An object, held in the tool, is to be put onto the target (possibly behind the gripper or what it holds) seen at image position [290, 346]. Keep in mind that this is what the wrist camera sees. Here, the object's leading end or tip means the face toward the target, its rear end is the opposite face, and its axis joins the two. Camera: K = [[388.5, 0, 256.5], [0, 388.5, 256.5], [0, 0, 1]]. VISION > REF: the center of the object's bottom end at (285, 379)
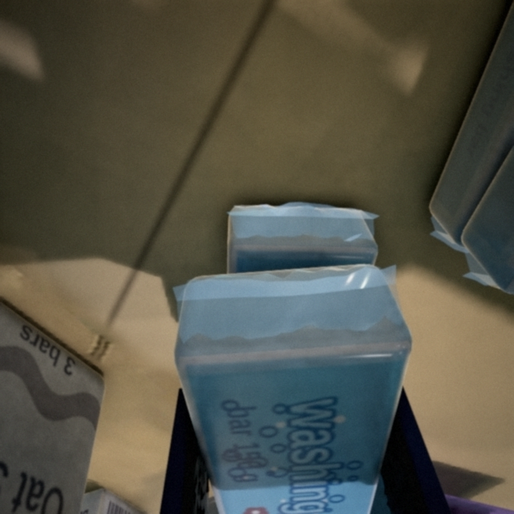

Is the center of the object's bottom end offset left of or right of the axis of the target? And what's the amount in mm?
left, 3.3 mm

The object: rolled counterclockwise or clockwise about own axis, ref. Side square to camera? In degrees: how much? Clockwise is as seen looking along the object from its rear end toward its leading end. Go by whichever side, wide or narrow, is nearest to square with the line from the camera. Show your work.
Across its leading end, its midline runs from (212, 384) to (359, 374)
Square to the camera, that would run from (213, 386) to (359, 372)
So it's rolled about 3° clockwise
=> clockwise, 3°

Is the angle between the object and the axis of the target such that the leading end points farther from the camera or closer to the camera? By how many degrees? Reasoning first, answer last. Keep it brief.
If it were straight, the object would be seen about 54° from end-on
It's seen about 54° from end-on
Its rear end leans 54 - 54 = 0°
=> 0°

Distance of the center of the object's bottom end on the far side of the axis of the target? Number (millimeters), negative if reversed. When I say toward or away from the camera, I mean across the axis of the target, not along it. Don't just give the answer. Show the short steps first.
Leading end at (285, 379), target at (290, 346)
Gap along the axis ≈ 22.9 mm
Pushed straight on, it lands at (279, 328)
Its miss has a component of 19.3 px closer to the camera
Scale that way ≈ 1.76 px/mm
Offset = 19.3 / 1.76 = 11.0 mm
=> -11.0

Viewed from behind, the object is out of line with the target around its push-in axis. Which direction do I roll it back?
Clockwise

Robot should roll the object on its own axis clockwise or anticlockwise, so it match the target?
clockwise
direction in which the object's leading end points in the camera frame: [-0.04, -0.59, 0.81]
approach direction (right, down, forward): [-0.04, -0.59, 0.81]
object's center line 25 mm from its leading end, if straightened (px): (294, 455)
